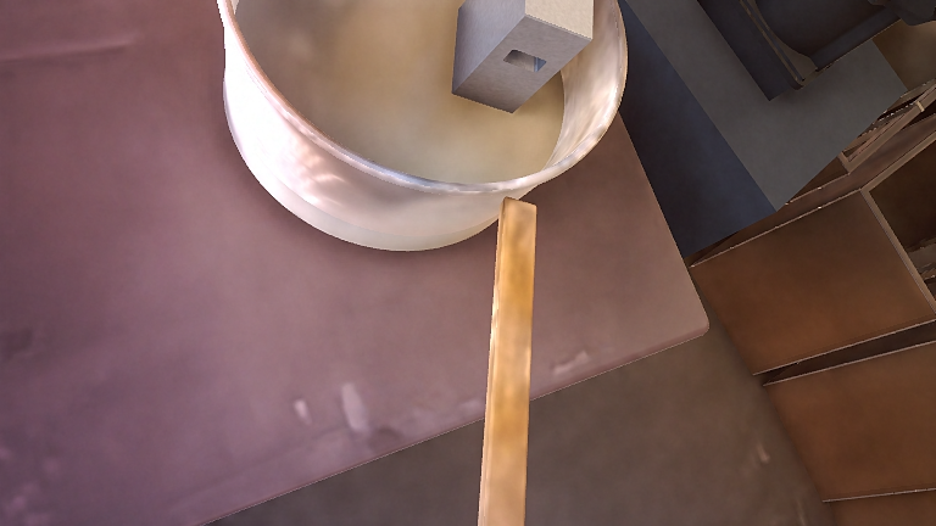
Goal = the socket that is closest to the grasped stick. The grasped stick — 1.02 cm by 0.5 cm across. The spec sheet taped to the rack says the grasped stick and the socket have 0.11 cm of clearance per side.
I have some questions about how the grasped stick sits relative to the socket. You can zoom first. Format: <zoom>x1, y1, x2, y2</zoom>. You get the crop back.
<zoom>310, 0, 710, 400</zoom>
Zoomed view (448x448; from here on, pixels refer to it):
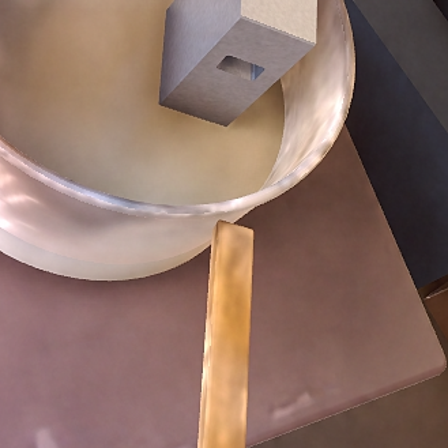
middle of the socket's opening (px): [240, 68]
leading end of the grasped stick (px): [233, 228]
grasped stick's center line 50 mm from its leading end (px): [224, 396]
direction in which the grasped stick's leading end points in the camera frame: [0.07, -0.81, 0.59]
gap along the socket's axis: 50.6 mm
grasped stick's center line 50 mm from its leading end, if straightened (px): [224, 415]

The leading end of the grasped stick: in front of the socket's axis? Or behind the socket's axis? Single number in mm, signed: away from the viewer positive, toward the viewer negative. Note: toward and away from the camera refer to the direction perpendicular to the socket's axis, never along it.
-1.6

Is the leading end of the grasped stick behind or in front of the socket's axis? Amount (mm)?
in front, 1.6 mm

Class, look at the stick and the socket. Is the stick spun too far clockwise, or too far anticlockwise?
anticlockwise

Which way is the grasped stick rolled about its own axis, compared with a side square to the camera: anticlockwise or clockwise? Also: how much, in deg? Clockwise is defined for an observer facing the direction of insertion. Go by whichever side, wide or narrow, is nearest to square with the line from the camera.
clockwise, 22°

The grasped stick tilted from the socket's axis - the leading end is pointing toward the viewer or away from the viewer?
away
